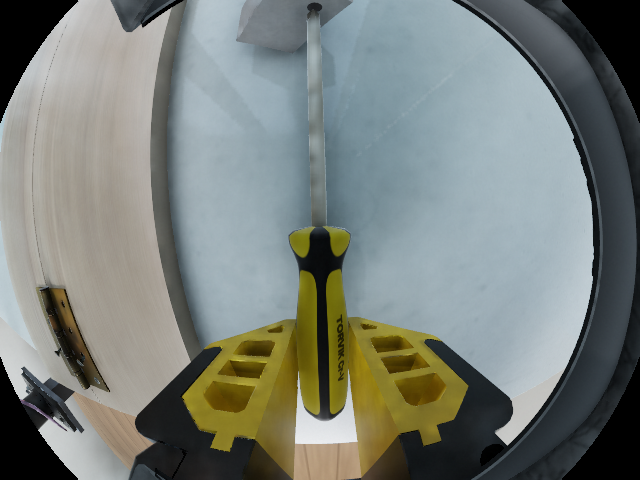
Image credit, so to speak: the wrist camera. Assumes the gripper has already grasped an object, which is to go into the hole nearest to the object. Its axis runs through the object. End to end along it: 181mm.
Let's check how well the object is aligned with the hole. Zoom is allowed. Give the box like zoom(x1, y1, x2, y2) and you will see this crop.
zoom(270, 0, 370, 100)
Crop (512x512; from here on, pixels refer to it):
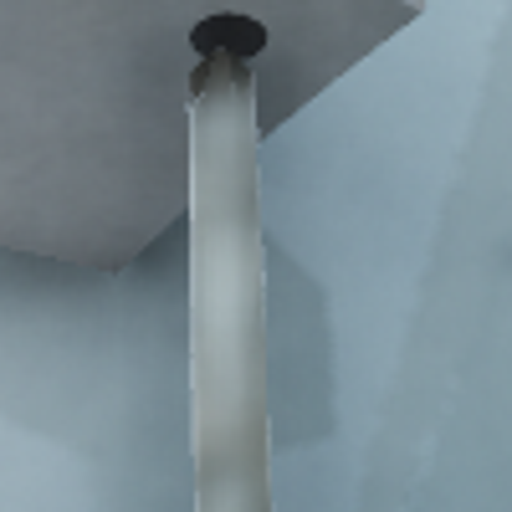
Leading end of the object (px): [220, 53]
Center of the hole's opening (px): [228, 37]
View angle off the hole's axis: 43 deg
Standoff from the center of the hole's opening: 2 mm
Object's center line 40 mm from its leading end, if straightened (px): [229, 431]
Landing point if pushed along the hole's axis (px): [220, 39]
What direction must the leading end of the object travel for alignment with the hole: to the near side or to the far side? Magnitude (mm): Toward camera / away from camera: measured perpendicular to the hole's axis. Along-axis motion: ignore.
0 mm
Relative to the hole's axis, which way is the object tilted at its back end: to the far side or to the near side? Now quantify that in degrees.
0 deg
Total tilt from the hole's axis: 0 deg
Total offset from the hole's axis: 1 mm
